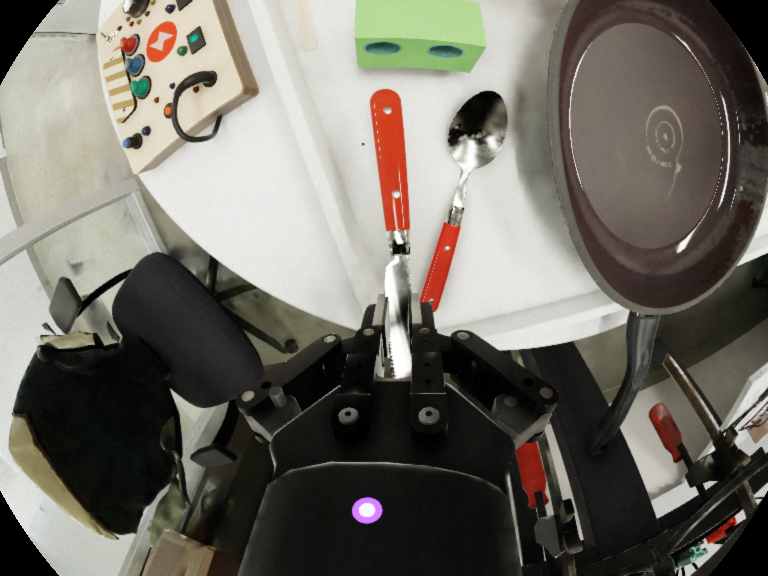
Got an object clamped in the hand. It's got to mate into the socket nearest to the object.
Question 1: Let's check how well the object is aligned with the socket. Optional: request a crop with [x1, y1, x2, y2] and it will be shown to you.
[290, 0, 480, 190]
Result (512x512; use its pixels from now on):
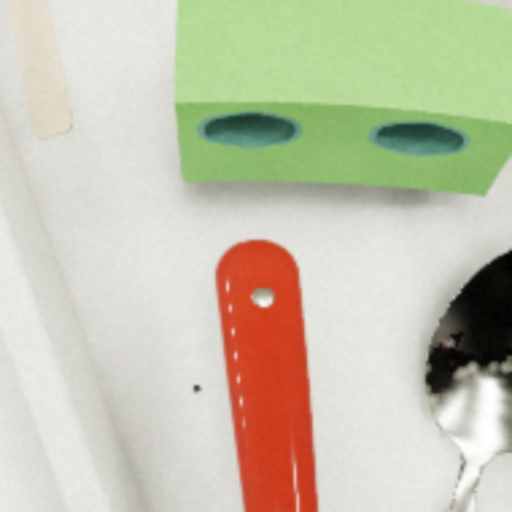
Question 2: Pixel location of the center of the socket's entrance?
[249, 130]
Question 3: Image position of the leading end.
[253, 241]
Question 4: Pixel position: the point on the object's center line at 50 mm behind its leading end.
[274, 448]
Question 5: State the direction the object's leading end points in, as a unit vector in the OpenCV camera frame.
[-0.09, -0.97, -0.21]
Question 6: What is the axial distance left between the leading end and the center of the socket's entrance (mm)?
23.6 mm
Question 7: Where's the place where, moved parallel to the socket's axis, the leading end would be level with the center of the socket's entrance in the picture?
[252, 157]
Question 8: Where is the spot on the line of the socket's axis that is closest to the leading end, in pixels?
[251, 216]
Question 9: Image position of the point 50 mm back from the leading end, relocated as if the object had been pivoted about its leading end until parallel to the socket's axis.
[256, 448]
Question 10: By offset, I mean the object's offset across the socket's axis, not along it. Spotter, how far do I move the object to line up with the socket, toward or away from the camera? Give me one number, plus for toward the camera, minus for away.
+12.3 mm
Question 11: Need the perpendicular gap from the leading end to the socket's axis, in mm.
12.3 mm
